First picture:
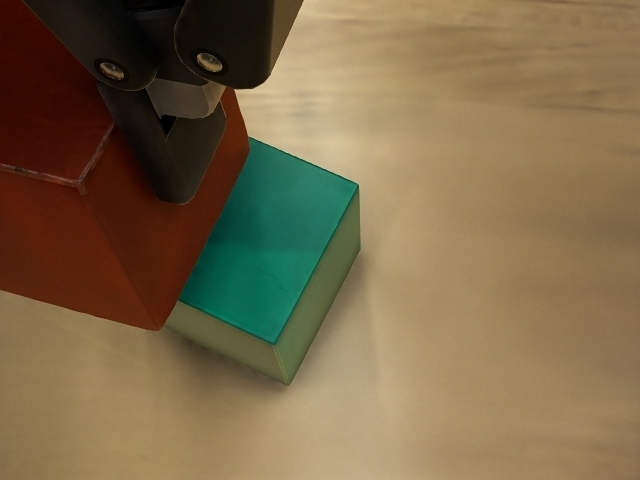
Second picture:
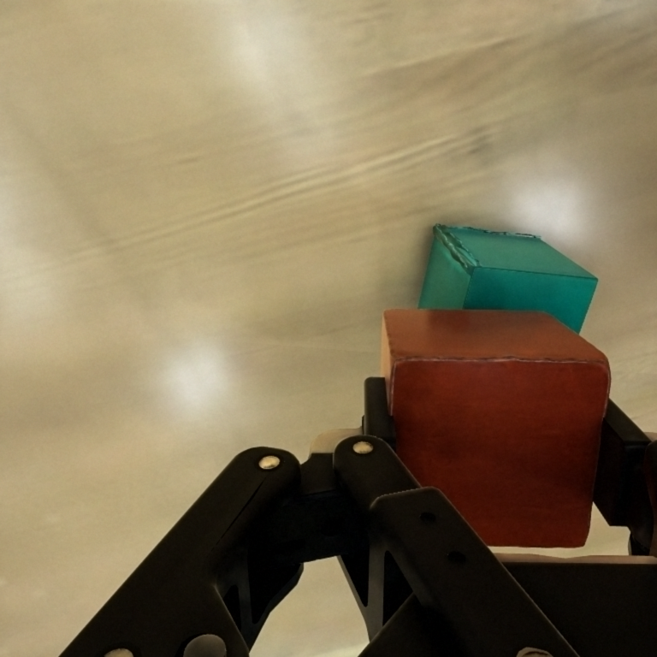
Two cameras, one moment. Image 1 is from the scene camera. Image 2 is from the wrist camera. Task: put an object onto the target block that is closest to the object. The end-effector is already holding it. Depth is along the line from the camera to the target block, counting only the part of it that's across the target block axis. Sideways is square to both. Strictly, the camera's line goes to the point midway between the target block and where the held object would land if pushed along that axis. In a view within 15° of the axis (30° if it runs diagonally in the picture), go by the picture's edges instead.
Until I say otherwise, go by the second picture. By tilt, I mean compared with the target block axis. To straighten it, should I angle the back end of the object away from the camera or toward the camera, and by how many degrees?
Away from the camera, 14 degrees

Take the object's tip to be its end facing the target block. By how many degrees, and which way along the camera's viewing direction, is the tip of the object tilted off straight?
14° away from the camera

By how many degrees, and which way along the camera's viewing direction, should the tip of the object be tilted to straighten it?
14° toward the camera

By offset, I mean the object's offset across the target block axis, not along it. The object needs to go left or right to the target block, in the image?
Right

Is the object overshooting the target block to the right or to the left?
left

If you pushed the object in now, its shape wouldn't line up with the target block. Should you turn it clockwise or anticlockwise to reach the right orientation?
Turn it clockwise.
